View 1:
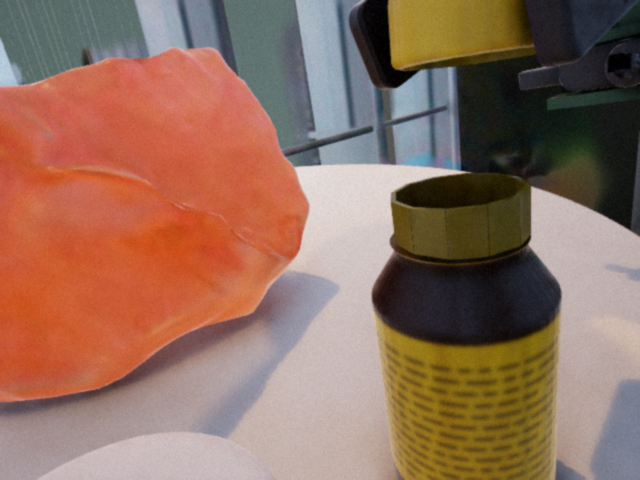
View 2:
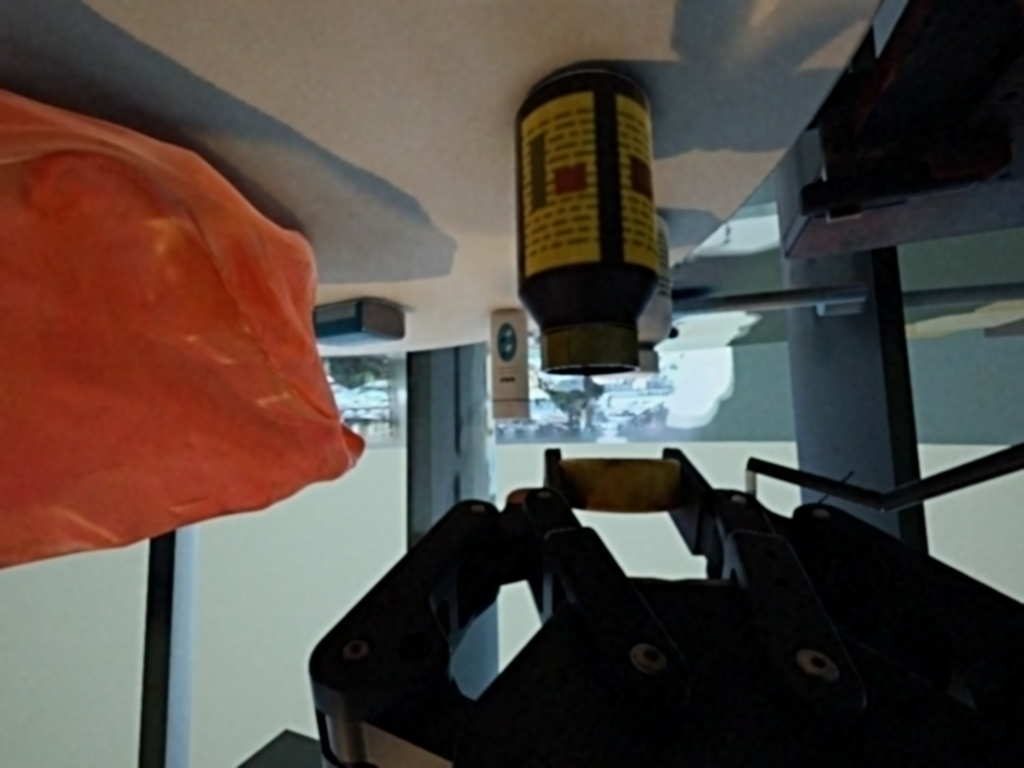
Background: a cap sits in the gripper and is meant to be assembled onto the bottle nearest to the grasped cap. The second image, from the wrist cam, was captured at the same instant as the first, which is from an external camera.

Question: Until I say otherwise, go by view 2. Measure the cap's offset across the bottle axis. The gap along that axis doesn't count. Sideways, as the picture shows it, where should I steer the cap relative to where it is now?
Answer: Further left
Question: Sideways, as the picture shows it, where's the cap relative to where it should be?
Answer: Too far right
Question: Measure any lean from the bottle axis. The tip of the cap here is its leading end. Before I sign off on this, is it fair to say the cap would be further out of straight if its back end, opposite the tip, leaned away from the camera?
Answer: No
